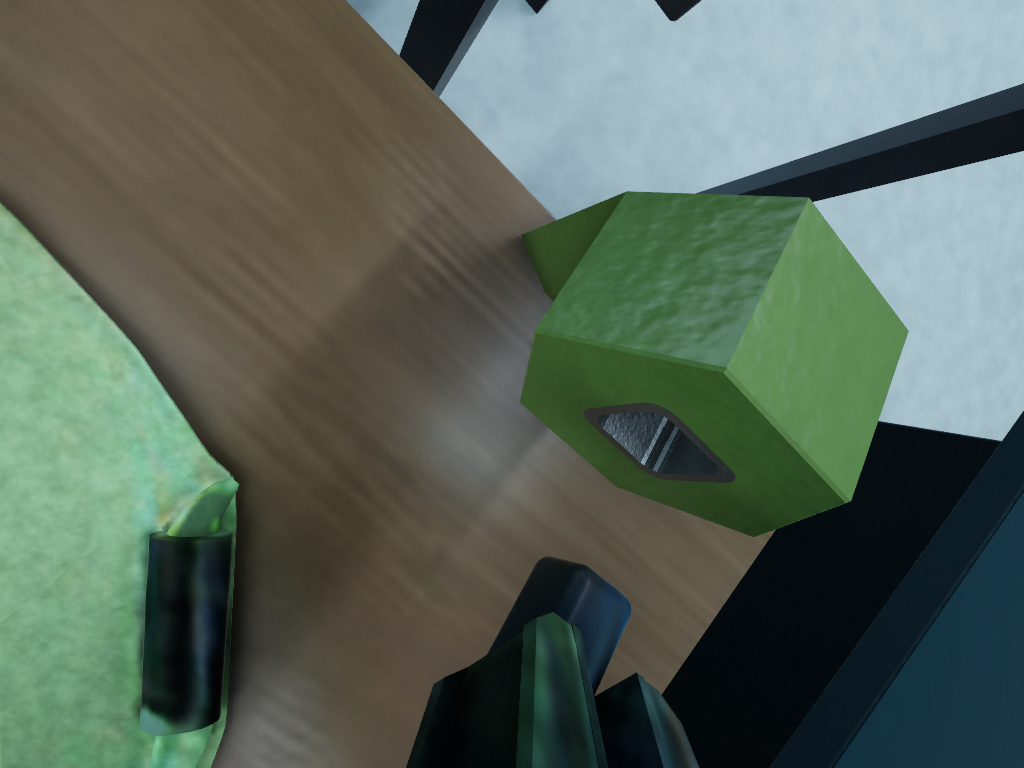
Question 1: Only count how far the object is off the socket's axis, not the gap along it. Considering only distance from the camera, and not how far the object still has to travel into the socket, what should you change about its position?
Move it closer to the camera
